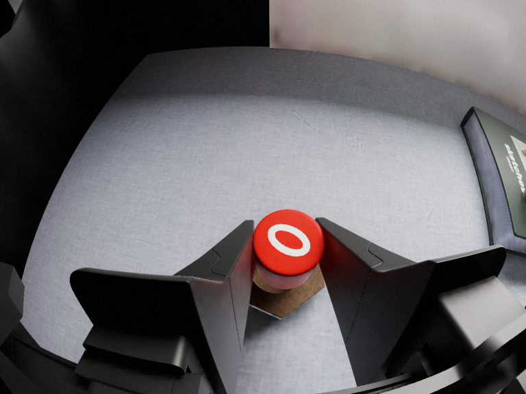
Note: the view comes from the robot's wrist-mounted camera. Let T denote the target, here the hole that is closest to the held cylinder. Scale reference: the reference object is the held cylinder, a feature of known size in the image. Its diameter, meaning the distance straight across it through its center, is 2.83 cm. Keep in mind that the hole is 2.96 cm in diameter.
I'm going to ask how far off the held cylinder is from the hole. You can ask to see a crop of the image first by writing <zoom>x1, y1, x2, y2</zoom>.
<zoom>230, 210, 350, 330</zoom>
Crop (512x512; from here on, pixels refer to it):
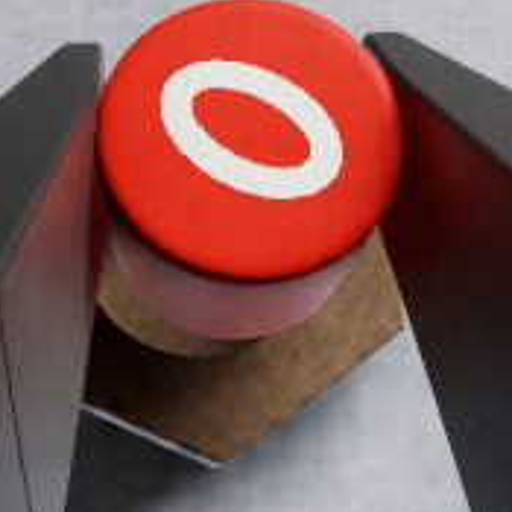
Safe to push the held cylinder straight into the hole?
Not yet. Move the held cylinder 4 mm left and 1 mm up in the image. Then slide it straight in.
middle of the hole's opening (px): (199, 241)
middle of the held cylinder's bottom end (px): (233, 222)
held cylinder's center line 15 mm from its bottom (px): (241, 180)
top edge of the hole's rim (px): (196, 131)
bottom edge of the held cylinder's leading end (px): (237, 341)
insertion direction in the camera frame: [0.03, 0.50, 0.86]
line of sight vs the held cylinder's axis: 17.0°
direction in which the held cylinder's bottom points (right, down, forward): [0.03, 0.53, 0.85]
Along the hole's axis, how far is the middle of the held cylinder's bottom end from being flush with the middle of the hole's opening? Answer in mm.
Unclear from nearly end-on: about 4 to 18 mm. A side view would help.
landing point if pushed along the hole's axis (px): (228, 244)
